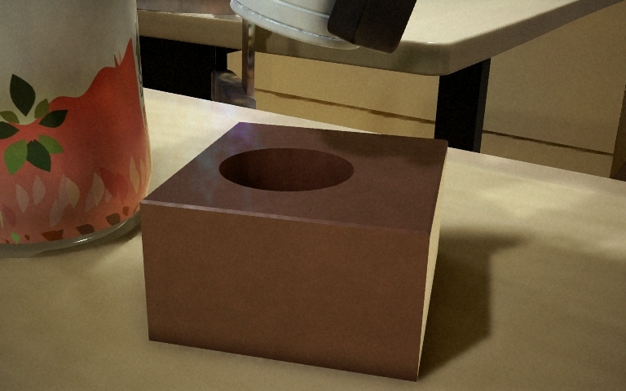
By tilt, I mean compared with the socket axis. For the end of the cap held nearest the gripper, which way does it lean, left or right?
right

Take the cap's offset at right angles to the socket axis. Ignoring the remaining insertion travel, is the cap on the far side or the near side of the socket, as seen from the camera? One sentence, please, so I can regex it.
It is on the far side.

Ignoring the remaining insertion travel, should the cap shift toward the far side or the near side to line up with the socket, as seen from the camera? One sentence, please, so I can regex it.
It should shift toward the near side.

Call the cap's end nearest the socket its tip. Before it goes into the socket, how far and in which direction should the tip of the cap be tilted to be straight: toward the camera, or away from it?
4° toward the camera

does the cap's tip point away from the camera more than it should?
yes

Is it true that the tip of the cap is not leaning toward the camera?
Yes

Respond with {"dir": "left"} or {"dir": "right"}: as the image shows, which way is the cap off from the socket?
{"dir": "right"}
